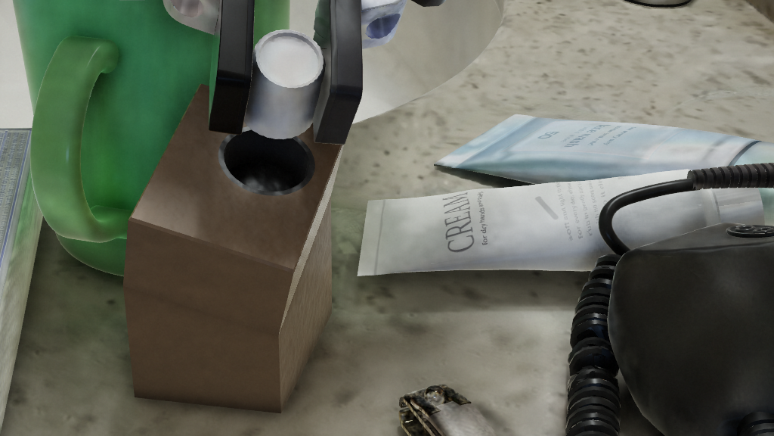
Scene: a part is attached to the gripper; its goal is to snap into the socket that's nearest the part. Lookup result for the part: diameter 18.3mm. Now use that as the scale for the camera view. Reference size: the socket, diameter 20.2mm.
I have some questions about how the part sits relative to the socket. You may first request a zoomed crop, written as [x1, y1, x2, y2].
[130, 0, 370, 240]
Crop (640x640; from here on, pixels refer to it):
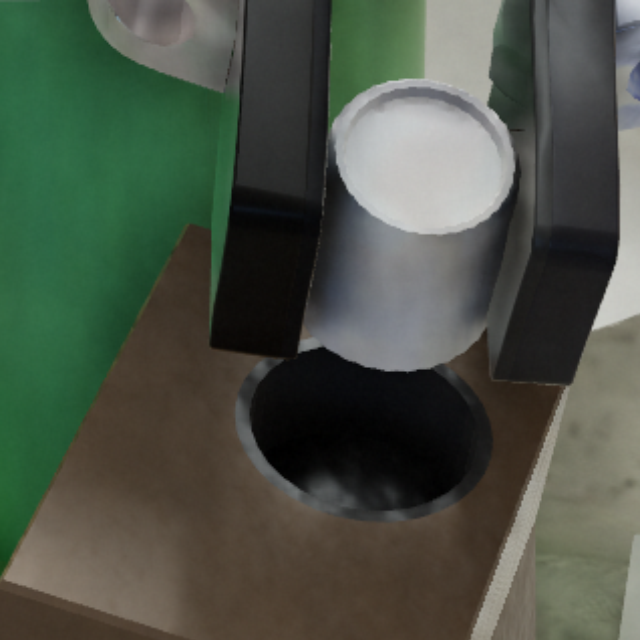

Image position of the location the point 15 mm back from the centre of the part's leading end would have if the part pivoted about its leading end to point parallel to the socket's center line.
(415, 145)

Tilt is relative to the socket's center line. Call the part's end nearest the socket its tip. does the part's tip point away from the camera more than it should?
yes

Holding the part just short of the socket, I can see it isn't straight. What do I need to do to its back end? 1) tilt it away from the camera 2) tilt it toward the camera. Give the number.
1

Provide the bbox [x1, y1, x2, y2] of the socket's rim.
[250, 345, 477, 510]

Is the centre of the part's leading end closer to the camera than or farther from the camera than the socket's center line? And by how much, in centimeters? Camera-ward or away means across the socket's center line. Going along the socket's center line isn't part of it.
0.0 cm

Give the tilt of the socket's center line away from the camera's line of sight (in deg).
44°

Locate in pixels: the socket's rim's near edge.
(348, 509)

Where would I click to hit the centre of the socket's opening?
(364, 425)

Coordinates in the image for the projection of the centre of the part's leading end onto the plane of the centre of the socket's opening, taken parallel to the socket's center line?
(360, 426)

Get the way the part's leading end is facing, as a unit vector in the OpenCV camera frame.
[-0.22, 0.41, 0.88]
